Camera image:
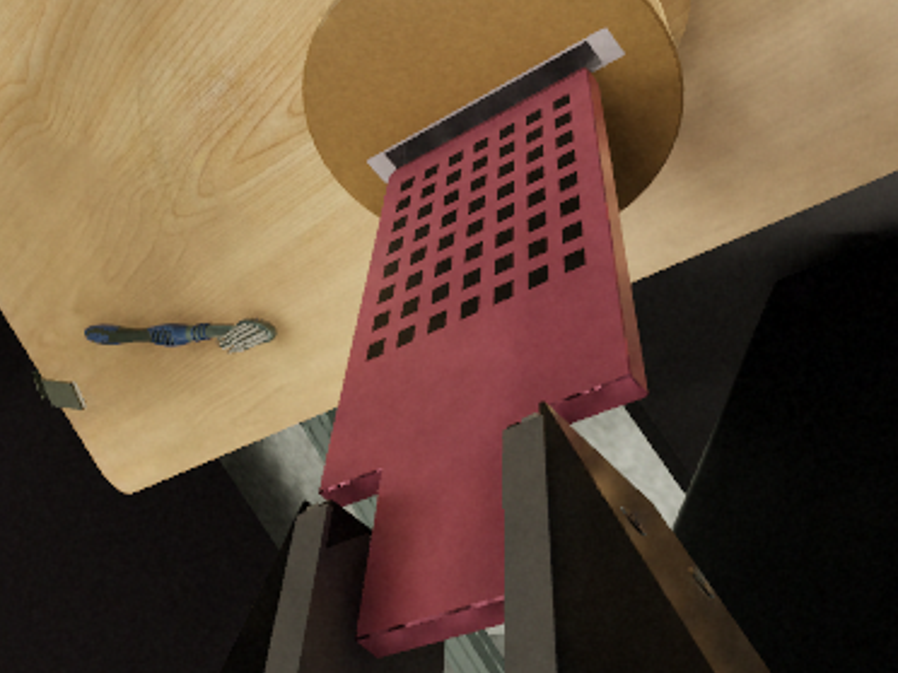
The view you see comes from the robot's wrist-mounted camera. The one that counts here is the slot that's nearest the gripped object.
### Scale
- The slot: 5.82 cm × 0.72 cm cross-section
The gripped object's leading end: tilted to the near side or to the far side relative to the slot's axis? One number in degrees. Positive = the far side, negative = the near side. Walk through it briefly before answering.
Leading end at [488, 125]
50 mm back along its center line: [480, 275]
If it were straight, that would be at [483, 279]
The difference has a component of 3.6 px to the near side
At about 3.94 px/mm, that's 3.6 / 3.94 = 0.9 mm
Its back end leans asin(0.9 / 50) = 1° that way, so its leading end points to the far side
Final answer: 1

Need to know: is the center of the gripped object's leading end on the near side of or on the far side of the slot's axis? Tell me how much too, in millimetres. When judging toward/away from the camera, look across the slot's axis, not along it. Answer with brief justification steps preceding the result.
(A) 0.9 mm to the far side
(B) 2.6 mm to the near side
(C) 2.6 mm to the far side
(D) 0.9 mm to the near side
Leading end at [488, 125], slot at [488, 110]
Gap along the axis ≈ 2.4 mm
Pushed straight in, it lands at [489, 120]
Its miss has a component of 9.1 px to the far side
Scale that way ≈ 3.47 px/mm
Offset = 9.1 / 3.47 = 2.6 mm
Final answer: C

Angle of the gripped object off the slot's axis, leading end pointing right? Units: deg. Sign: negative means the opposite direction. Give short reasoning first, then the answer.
Leading end at [488, 125]
50 mm back along its center line: [480, 275]
If it were straight, that would be at [483, 279]
The difference has a component of 3.2 px left
At about 5.42 px/mm, that's 3.2 / 5.42 = 0.6 mm
Its back end leans asin(0.6 / 50) = 1° that way, so its leading end points right
Final answer: 1
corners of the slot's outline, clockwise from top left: [383, 153], [586, 40], [603, 63], [400, 173]
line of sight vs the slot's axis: 34 degrees
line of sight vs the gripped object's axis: 34 degrees
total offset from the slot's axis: 2.7 mm
